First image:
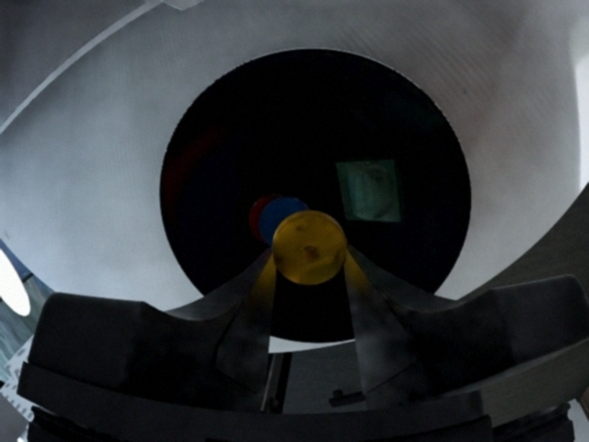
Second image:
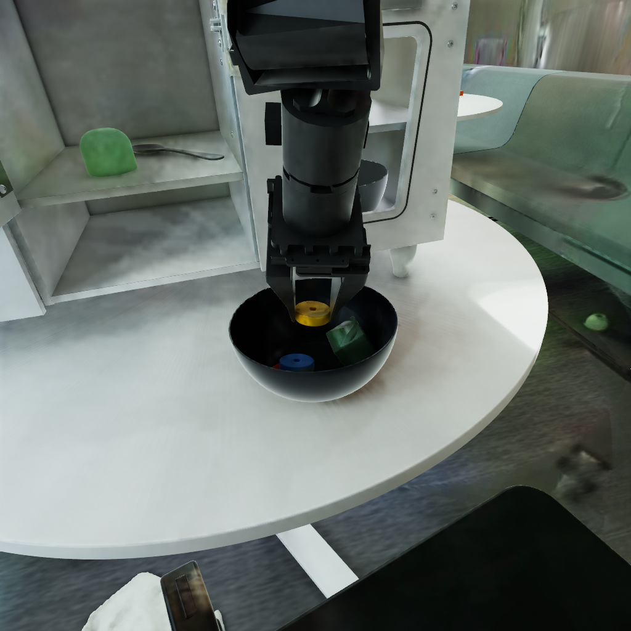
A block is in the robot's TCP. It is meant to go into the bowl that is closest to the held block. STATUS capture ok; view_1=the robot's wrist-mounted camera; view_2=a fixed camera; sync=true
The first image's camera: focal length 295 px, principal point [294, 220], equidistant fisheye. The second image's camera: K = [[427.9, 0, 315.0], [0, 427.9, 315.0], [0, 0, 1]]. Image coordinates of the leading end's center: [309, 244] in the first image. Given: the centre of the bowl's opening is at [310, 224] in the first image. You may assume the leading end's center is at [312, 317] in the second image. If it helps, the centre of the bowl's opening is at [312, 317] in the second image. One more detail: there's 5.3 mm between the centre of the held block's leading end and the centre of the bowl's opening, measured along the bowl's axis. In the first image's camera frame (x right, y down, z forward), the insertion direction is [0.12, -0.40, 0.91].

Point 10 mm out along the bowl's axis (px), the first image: [309, 233]
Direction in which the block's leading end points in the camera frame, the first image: [0.00, -0.33, 0.95]
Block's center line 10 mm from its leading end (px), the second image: [312, 309]
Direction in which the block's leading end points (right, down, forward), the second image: [-0.07, 0.88, 0.48]
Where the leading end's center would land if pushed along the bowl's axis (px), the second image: [312, 322]
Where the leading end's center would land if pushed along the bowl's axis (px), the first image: [309, 239]
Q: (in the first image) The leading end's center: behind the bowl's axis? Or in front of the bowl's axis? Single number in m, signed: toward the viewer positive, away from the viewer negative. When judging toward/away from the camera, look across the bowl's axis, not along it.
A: -0.0083
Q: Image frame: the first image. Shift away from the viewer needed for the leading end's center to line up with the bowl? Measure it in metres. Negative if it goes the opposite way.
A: -0.0083
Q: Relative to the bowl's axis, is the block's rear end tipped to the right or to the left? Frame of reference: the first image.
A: Right
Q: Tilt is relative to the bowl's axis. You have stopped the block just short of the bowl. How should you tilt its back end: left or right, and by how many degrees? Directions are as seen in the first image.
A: Left, 6°
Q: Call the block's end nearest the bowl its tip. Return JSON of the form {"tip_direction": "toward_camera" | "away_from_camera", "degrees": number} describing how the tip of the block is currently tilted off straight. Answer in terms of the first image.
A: {"tip_direction": "away_from_camera", "degrees": 5}
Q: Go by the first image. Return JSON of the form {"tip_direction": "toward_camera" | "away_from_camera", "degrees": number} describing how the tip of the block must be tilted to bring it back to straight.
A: {"tip_direction": "toward_camera", "degrees": 5}
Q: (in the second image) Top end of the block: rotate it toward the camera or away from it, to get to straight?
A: Toward
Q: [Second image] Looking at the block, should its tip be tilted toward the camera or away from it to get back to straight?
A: away
